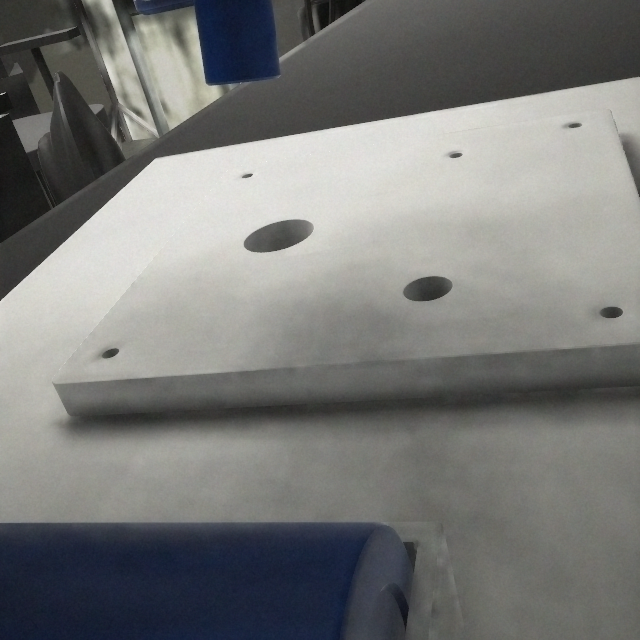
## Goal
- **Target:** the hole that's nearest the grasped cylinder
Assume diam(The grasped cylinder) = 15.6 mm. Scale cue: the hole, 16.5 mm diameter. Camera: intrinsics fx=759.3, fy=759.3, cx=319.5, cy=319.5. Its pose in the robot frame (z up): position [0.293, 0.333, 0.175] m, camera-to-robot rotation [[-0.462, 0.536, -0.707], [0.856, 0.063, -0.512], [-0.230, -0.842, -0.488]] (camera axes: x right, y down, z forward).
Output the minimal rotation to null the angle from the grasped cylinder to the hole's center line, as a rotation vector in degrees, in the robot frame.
[1, 13, 0]
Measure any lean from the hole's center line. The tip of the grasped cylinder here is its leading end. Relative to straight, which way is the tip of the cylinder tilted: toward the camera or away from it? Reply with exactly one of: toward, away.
toward
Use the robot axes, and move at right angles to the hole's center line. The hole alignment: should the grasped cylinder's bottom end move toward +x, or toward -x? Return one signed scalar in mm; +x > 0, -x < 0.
-0.2
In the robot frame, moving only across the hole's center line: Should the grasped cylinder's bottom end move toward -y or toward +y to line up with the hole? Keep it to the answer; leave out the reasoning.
-y
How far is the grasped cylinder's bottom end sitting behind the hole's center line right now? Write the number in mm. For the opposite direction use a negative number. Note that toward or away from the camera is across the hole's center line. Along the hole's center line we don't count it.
-1.6
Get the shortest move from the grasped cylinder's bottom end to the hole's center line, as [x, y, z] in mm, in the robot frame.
[-0.2, -2.4, 0.0]
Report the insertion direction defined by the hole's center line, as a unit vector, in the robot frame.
[0.00, 0.00, -1.00]
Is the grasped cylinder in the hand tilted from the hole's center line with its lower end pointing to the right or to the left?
left
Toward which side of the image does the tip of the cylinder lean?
Left
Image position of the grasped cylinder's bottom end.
[243, 81]
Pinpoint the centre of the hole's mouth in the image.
[278, 235]
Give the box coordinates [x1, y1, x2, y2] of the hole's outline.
[244, 219, 313, 251]
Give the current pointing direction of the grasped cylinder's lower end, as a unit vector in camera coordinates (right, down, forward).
[0.10, 0.94, 0.33]
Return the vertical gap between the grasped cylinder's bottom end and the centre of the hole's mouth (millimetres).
35.5 mm
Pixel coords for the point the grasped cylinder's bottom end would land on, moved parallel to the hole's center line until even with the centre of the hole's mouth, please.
[286, 235]
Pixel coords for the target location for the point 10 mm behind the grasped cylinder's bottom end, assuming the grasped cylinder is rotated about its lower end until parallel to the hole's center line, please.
[229, 32]
